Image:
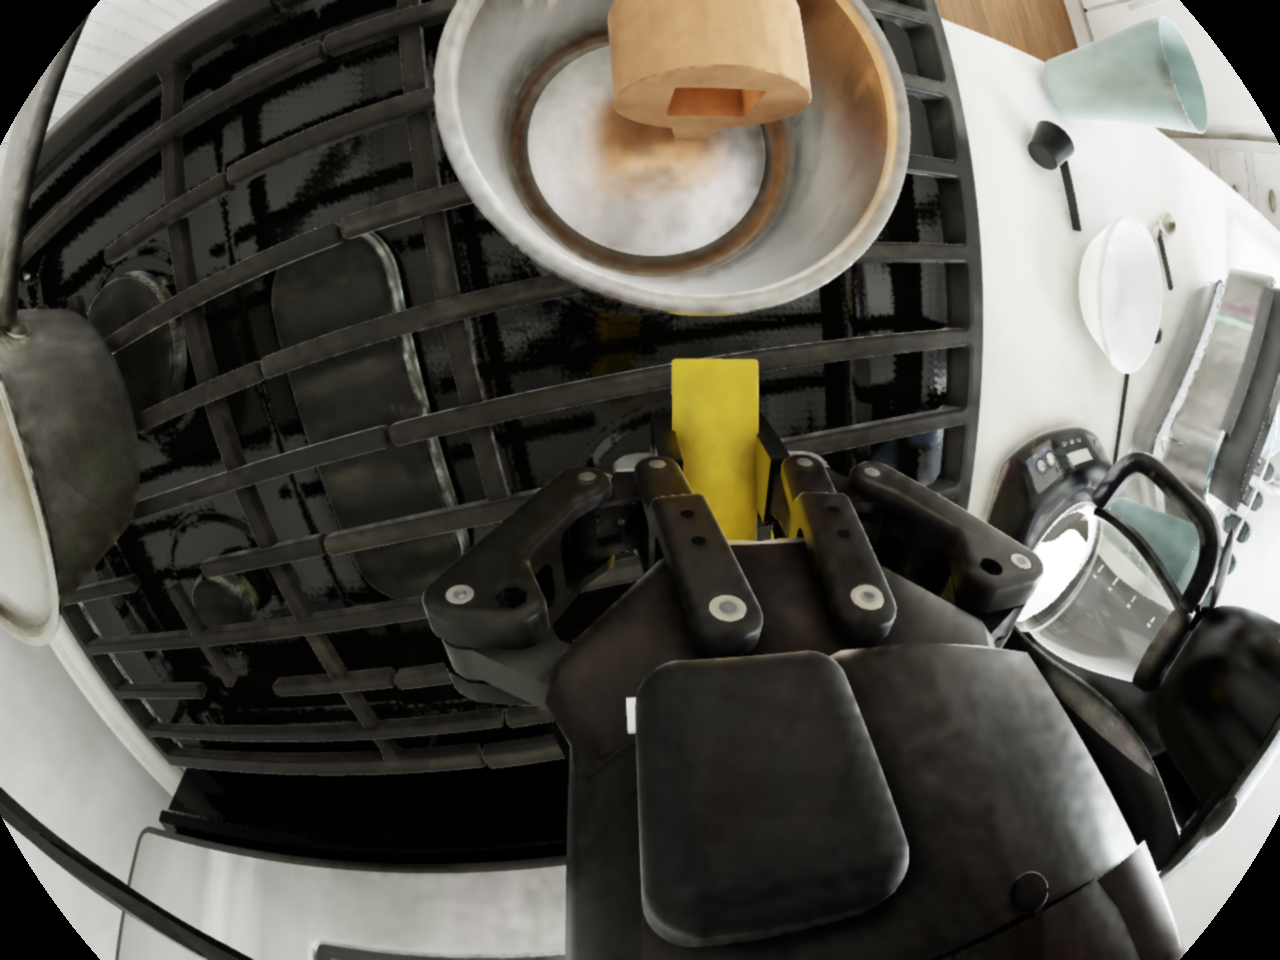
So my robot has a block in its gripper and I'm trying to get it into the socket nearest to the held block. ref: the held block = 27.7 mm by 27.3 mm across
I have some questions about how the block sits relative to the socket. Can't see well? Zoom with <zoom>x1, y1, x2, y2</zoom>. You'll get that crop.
<zoom>290, 0, 990, 700</zoom>
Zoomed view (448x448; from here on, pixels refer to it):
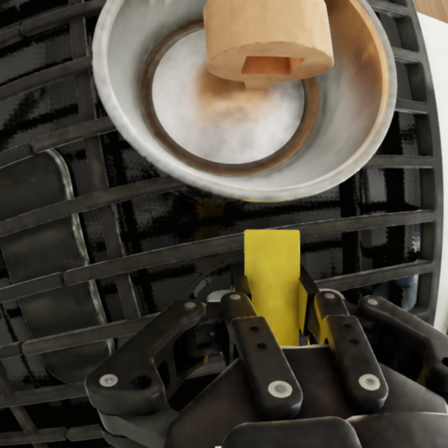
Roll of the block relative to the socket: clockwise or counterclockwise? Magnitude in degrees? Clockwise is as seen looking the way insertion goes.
counterclockwise, 7°
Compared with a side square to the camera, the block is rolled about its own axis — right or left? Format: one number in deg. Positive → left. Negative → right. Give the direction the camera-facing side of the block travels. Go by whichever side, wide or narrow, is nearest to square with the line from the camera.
-4
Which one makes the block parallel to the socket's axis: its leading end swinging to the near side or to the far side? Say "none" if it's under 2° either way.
near side
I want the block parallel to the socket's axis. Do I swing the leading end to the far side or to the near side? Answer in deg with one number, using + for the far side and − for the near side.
-17
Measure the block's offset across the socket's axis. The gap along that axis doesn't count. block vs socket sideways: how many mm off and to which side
5.4 mm, left
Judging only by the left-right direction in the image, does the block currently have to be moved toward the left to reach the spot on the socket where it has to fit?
No
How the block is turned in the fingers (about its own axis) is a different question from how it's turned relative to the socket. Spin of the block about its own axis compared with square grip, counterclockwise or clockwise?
counterclockwise
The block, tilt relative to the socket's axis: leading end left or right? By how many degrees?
right, 1°
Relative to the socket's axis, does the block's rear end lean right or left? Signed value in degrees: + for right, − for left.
-1
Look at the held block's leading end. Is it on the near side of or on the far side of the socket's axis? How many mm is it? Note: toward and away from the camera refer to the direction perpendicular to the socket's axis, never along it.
near side, 11.1 mm
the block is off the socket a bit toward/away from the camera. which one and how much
toward, 11.1 mm
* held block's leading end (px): (270, 232)
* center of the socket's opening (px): (270, 65)
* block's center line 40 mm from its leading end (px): (270, 308)
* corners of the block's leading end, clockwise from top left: (244, 229), (300, 229), (292, 236), (244, 235)
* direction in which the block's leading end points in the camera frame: [-0.01, -0.99, -0.11]
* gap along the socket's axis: 93.7 mm
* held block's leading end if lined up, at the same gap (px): (280, 229)
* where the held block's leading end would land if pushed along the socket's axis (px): (259, 59)
